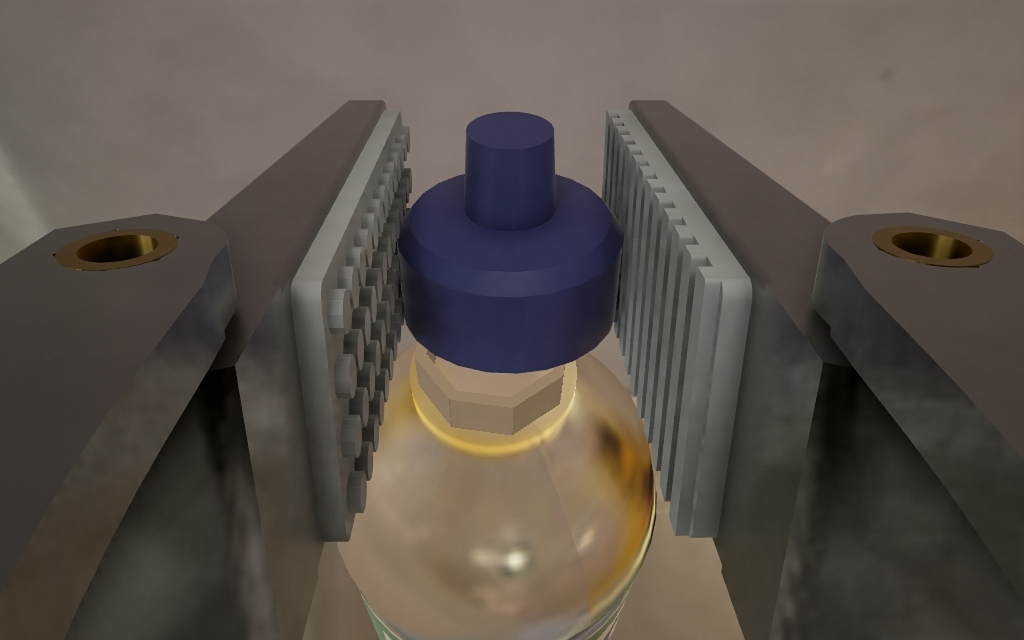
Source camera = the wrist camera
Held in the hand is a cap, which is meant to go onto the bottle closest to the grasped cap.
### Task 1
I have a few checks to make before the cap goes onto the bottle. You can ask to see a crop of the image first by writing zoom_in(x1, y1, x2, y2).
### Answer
zoom_in(330, 70, 750, 490)
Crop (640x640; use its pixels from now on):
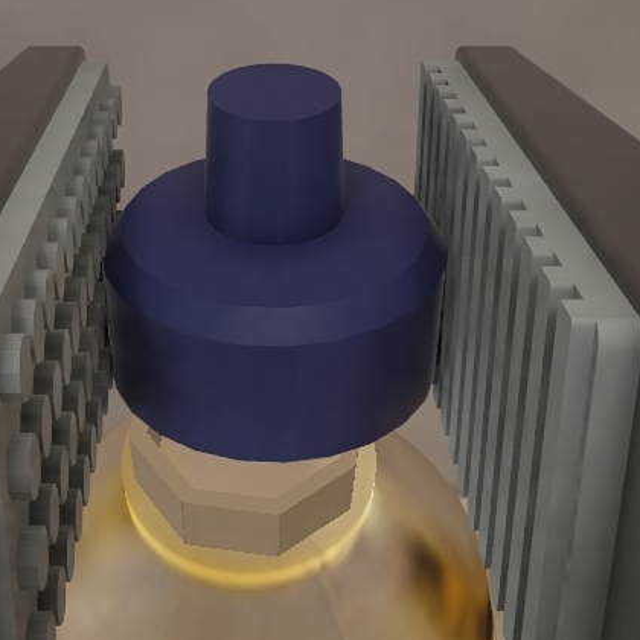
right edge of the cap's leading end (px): (435, 355)

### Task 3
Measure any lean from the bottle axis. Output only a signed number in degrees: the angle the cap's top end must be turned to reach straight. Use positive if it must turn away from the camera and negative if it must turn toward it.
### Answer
-16

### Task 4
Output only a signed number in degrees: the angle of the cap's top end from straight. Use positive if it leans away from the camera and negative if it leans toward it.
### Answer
16
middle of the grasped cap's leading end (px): (273, 356)
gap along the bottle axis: 7.3 mm
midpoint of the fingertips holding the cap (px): (271, 197)

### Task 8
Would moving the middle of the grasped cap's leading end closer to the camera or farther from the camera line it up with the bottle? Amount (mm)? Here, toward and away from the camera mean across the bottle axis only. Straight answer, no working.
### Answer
0.2 mm closer
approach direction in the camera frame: [-0.01, 0.59, 0.81]
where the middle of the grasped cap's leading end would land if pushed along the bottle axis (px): (272, 410)

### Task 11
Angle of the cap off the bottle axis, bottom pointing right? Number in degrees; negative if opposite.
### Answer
0
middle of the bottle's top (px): (249, 412)
